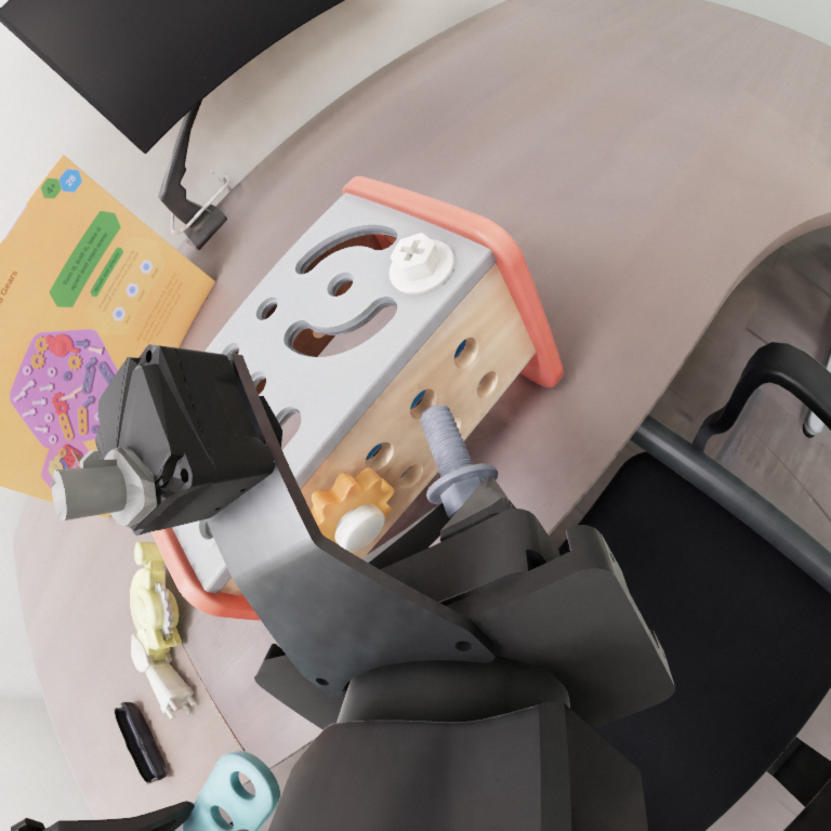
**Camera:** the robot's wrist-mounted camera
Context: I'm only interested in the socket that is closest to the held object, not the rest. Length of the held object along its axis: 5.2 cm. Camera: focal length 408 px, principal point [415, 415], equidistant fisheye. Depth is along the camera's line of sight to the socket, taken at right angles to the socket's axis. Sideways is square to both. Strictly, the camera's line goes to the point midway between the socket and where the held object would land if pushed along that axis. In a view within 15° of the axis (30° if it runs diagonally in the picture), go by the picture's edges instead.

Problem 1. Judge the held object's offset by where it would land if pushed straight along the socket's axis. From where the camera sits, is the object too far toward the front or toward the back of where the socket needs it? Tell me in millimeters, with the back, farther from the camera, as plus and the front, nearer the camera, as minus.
-4.2 mm

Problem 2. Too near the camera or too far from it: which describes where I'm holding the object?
Too near the camera.

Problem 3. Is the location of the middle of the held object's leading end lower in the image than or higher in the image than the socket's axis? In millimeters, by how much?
0.2 mm higher

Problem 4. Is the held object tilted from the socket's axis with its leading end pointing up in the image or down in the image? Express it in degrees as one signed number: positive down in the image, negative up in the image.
-26

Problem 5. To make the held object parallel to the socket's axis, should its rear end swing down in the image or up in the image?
Up

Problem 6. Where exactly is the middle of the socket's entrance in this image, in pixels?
[423, 404]

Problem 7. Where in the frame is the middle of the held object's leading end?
[434, 412]

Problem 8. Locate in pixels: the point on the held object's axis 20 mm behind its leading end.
[448, 446]

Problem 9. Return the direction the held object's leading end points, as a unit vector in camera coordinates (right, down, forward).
[-0.29, -0.80, 0.53]

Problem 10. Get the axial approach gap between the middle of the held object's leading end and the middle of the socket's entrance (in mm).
11.7

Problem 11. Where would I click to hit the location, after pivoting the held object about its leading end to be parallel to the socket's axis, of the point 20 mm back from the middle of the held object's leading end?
[462, 433]

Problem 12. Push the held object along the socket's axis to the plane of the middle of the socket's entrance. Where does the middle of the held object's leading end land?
[419, 400]
